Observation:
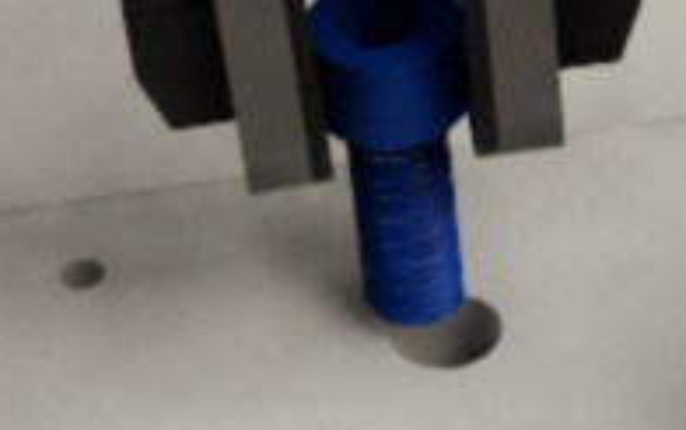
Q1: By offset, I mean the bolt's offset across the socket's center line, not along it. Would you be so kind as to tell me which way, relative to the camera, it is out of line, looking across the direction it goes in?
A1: Away from the camera

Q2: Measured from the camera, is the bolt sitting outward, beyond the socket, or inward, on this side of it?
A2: Outward

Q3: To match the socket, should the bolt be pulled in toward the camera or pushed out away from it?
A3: Pulled in

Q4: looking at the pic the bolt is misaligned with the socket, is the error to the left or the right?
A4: to the left

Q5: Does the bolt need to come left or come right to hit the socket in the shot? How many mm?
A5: Right, 2.2 mm

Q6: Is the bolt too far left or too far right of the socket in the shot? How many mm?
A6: Left, 2.2 mm
